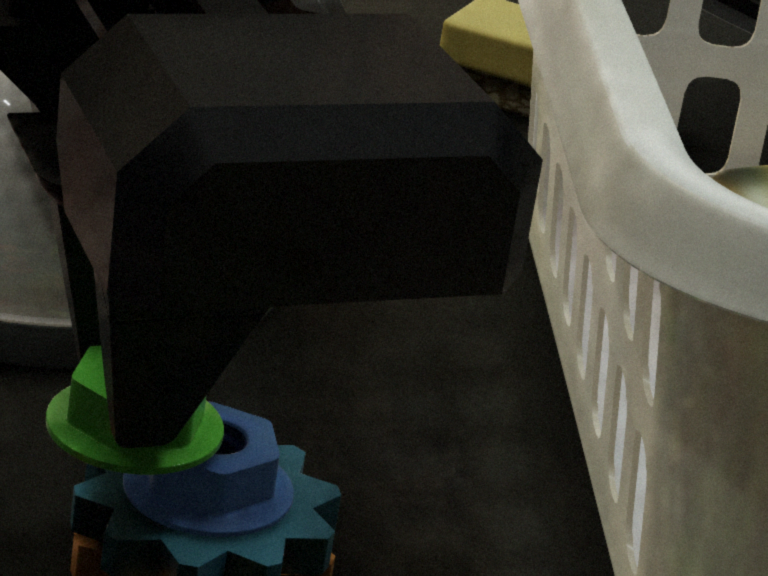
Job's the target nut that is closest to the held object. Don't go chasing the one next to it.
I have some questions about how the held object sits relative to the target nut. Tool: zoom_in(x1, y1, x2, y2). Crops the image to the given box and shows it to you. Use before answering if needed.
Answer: zoom_in(0, 186, 390, 576)
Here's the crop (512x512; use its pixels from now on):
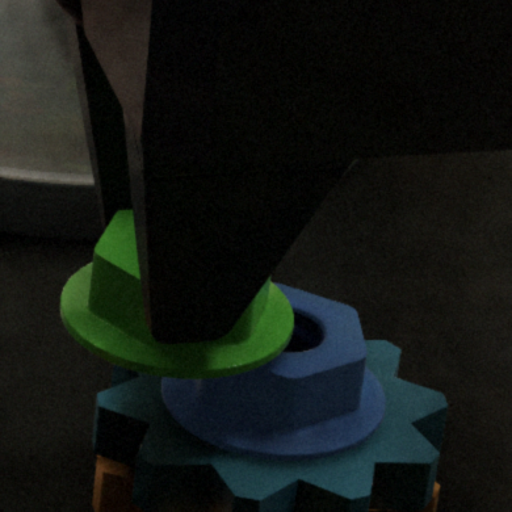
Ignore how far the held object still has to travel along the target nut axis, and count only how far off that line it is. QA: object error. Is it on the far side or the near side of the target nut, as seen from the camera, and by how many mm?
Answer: Near side, 5 mm
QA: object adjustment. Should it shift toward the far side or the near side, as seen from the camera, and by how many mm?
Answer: Far side, 5 mm
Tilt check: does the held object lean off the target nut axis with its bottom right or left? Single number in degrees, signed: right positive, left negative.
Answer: 0
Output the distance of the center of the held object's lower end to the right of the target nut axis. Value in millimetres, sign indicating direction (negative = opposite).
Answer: -16
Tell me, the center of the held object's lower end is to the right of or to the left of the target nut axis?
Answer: left
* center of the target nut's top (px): [282, 328]
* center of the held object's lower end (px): [176, 318]
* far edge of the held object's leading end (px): [186, 261]
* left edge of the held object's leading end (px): [60, 304]
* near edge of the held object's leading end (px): [167, 380]
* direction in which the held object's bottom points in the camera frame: [-0.16, 0.88, 0.44]
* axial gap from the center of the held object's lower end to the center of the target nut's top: 3 mm
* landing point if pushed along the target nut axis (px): [175, 333]
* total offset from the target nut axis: 16 mm
